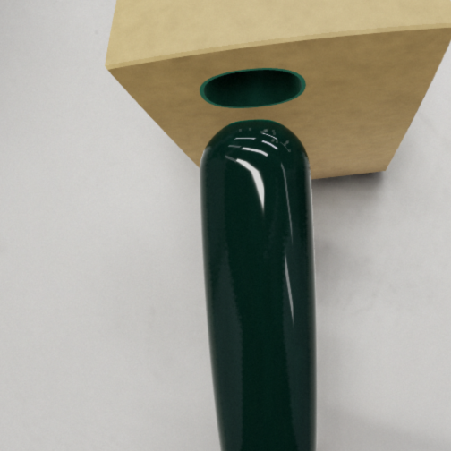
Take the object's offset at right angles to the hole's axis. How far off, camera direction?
5.8 mm too close to the camera.

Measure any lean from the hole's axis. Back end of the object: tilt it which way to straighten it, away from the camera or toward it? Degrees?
Toward the camera, 8°

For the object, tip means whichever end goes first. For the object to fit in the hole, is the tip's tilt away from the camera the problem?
No
